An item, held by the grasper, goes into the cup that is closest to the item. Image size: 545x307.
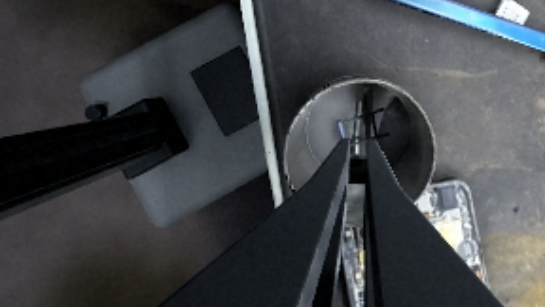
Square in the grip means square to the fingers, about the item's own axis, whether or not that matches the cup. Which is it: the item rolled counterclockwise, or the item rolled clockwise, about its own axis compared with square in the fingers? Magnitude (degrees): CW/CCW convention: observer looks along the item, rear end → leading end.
clockwise, 1°
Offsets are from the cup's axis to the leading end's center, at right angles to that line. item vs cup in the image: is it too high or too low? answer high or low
low
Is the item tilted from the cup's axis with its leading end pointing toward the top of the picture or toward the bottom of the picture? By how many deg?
Hard to tell from this view: probably between 16° up and 18° down. I'd look again from closer, or from another side.
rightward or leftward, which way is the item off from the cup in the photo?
leftward
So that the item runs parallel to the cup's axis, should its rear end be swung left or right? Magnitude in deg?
Hard to tell from this view: somewhere between 17° left and 18° right. I'd look again from closer, or from another side.
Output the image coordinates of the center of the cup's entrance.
(360, 153)
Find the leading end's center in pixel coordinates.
(357, 166)
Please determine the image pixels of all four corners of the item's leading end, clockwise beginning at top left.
(348, 153), (368, 154), (367, 179), (346, 178)
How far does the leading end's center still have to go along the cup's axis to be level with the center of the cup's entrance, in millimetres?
Hard to tell from nearly end-on: about 4 to 18 mm. A look from the side would settle it.
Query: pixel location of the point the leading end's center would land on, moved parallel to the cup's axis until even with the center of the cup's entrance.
(357, 162)
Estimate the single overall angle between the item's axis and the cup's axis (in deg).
2°
